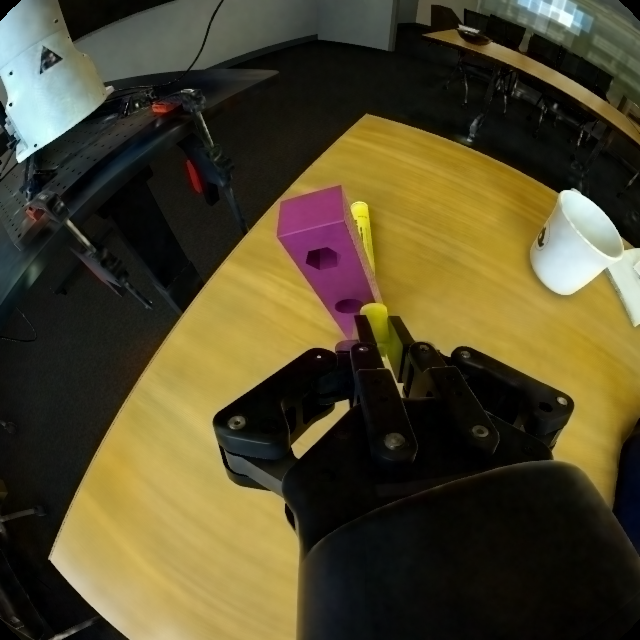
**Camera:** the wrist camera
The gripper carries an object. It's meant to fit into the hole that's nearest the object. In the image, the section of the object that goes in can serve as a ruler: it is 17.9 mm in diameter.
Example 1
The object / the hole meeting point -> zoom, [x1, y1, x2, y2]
[330, 230, 450, 350]
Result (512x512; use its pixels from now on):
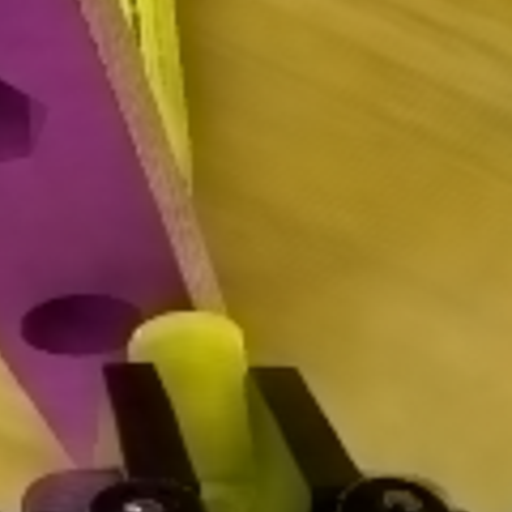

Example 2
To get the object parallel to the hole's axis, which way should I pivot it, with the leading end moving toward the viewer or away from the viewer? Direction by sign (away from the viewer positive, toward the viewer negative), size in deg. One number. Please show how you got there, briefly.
If it were straight, the object would be seen about 62° from end-on
It's seen about 59° from end-on
Its tail end leans 62 - 59 = 3° toward the viewer, so its leading end points away from the viewer
Answer: -3

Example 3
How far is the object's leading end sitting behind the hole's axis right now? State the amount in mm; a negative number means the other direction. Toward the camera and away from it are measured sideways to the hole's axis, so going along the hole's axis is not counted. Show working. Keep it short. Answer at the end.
Leading end at [185, 340], hole at [82, 326]
Gap along the axis ≈ 8.7 mm
Pushed straight in, it lands at [180, 287]
Its miss has a component of 31.8 px toward the viewer
Scale that way ≈ 3.36 px/mm
Offset = 31.8 / 3.36 = 9.5 mm
Answer: -9.5

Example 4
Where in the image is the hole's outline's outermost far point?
[86, 355]

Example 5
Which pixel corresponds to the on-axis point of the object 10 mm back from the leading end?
[191, 403]

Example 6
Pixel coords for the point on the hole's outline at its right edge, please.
[146, 321]

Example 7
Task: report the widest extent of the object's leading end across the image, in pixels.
113

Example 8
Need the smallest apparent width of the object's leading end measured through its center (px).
58

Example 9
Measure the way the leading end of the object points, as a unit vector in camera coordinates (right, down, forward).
[0.01, -0.87, 0.49]

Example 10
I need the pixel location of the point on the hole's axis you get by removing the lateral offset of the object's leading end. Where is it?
[85, 378]
